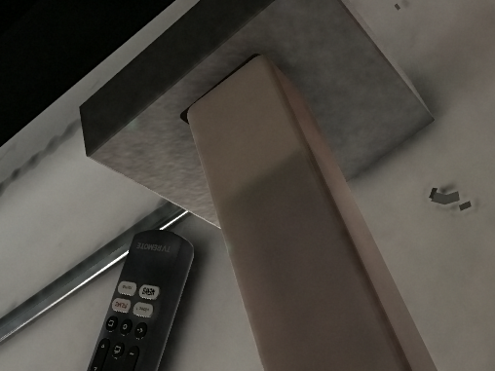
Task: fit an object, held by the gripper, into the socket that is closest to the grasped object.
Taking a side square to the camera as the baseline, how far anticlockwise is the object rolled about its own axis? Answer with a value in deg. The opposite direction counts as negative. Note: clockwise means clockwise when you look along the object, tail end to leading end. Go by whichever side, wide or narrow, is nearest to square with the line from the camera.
21
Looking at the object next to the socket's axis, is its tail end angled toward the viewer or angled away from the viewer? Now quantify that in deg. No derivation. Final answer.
1° toward
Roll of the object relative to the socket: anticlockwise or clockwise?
Clockwise
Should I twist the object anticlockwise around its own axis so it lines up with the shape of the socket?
Yes
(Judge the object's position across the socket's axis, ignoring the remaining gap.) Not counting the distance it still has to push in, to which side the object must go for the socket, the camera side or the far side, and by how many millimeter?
To the far side, 5.1 mm.
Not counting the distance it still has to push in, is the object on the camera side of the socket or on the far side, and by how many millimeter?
On the camera side, 5.1 mm.
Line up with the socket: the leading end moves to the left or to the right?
Left
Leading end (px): (245, 101)
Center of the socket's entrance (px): (242, 105)
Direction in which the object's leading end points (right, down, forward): [-0.32, -0.76, 0.57]
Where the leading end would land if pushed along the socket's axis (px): (242, 93)
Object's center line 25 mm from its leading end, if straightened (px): (264, 151)
